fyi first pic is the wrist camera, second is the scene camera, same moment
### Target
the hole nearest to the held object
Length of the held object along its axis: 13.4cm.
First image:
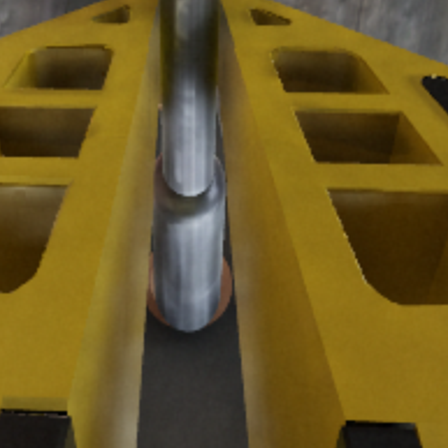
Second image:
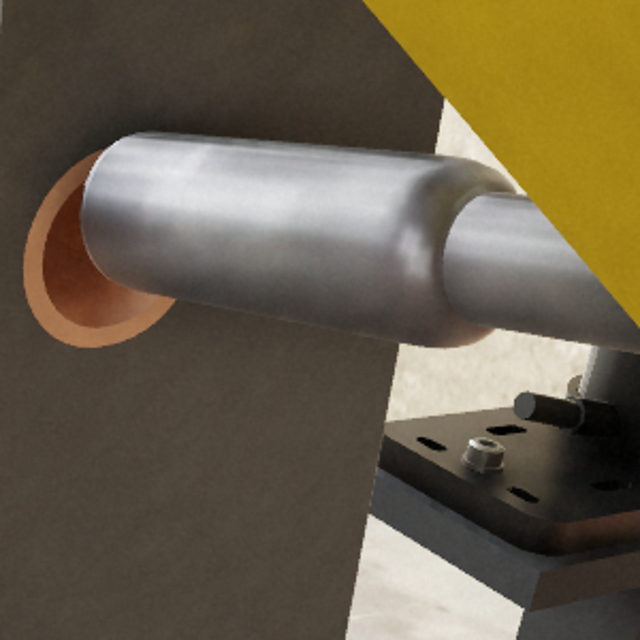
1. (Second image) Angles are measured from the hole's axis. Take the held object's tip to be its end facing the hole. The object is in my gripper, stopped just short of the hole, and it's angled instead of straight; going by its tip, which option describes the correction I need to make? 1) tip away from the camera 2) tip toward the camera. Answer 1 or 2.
2
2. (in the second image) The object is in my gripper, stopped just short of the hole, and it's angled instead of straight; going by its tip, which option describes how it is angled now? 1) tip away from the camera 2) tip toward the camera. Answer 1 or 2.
1
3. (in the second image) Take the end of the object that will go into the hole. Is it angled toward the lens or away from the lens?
Away from the lens
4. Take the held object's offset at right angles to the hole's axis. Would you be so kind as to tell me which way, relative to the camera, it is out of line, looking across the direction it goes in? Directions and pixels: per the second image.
Toward the camera
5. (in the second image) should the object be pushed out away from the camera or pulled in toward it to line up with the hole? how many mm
pushed out away from the camera, 2 mm
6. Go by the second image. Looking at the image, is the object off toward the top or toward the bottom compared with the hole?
It's off toward the top of the image.
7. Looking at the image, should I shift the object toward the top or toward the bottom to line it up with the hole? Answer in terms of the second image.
Shift it toward the bottom of the image.
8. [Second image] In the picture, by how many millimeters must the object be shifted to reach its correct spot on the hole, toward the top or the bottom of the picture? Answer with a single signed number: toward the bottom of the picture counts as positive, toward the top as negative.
+4 mm
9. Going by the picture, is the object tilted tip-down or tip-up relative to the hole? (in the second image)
tip-down
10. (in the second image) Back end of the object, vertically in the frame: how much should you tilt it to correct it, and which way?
12.0°, down
